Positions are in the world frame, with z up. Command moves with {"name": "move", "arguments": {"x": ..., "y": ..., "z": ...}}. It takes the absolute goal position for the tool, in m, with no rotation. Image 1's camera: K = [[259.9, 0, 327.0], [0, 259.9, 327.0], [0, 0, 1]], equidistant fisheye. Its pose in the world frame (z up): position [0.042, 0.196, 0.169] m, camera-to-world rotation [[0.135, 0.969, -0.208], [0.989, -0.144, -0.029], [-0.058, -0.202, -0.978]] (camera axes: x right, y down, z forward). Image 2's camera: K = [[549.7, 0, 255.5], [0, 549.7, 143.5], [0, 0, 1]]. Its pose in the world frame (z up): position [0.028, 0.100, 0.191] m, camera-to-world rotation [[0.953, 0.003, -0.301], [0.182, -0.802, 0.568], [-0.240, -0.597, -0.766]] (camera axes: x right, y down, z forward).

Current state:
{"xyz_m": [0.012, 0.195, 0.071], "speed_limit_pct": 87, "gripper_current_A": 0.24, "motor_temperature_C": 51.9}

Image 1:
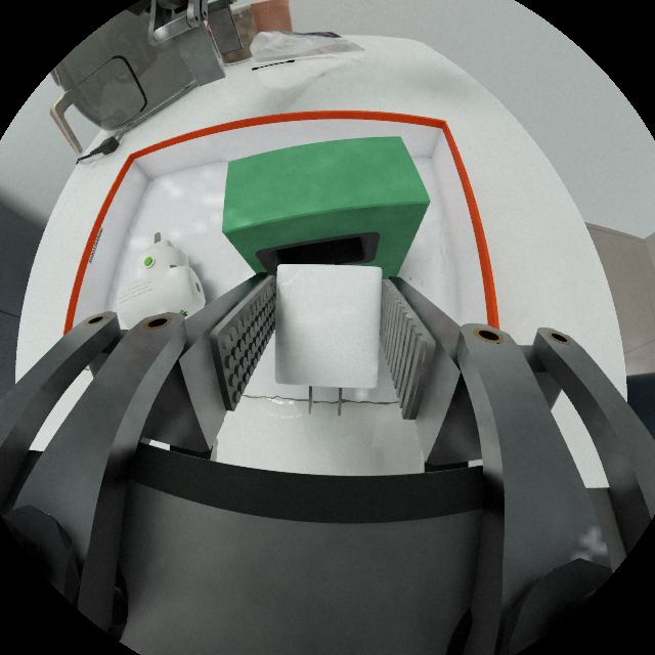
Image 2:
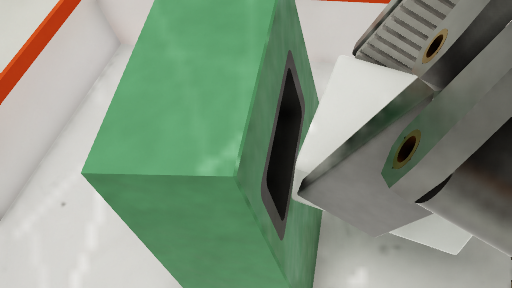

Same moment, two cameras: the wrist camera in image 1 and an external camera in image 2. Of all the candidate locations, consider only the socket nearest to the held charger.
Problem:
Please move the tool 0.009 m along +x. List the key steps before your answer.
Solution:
Now at [0.012, 0.195, 0.071]
Move by [0.009, 0.000, 0.000]
x: 0.012 + 0.009 = 0.021
y: 0.195 + 0.000 = 0.195
z: 0.071 + 0.000 = 0.071
So: {"name": "move", "arguments": {"x": 0.021, "y": 0.195, "z": 0.071}}
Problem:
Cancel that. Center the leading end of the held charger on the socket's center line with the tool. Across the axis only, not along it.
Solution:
{"name": "move", "arguments": {"x": 0.012, "y": 0.191, "z": 0.068}}
